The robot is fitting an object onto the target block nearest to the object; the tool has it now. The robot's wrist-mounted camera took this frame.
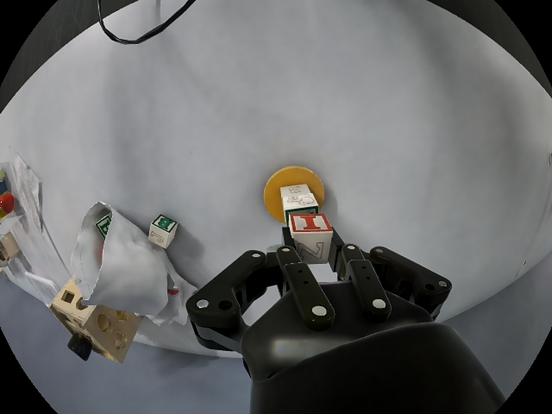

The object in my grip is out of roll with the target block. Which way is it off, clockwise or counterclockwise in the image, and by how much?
Clockwise, by 8°.
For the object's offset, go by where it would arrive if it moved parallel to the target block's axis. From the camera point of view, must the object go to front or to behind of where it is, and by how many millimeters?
To front, 2.4 mm
